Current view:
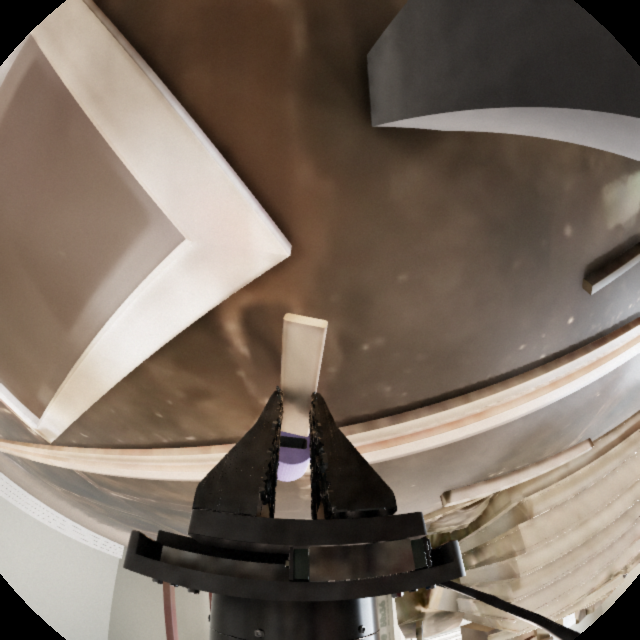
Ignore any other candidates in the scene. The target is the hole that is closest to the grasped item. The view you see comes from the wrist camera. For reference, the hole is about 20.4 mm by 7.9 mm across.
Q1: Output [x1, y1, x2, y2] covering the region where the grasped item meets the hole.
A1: [220, 340, 380, 500]
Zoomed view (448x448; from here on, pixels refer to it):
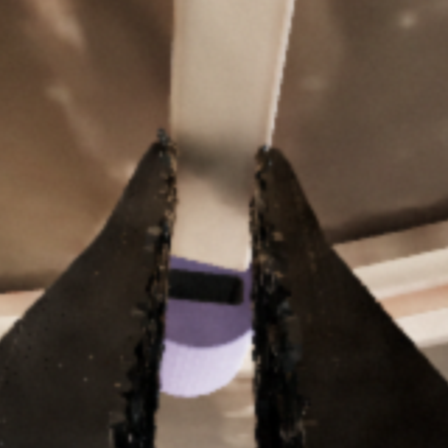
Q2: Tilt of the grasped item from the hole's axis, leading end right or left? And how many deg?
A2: 5° right
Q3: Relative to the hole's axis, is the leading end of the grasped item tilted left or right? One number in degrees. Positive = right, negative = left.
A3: +5
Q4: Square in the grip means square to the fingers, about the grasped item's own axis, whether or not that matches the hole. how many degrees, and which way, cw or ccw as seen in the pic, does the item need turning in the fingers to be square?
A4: 12° ccw
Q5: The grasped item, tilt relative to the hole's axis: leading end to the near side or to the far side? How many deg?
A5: 0°
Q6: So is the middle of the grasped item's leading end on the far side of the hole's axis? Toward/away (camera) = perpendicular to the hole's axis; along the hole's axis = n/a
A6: No
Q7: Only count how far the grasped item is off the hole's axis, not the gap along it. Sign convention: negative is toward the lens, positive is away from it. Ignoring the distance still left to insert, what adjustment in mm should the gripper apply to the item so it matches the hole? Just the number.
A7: 3
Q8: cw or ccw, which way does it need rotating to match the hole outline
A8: ccw
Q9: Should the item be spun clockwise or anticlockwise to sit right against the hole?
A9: anticlockwise
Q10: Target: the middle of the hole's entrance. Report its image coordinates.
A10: (198, 286)
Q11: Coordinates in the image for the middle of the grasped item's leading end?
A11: (209, 252)
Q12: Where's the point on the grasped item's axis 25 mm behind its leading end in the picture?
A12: (215, 182)
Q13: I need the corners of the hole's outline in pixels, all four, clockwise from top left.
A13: (156, 267), (240, 276), (240, 304), (154, 295)
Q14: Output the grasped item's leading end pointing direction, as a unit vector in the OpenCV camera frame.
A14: [-0.12, 0.82, 0.56]
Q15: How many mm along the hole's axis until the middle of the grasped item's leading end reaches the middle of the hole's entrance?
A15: 20 mm
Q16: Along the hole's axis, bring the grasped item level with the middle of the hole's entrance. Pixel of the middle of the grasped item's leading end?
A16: (197, 296)
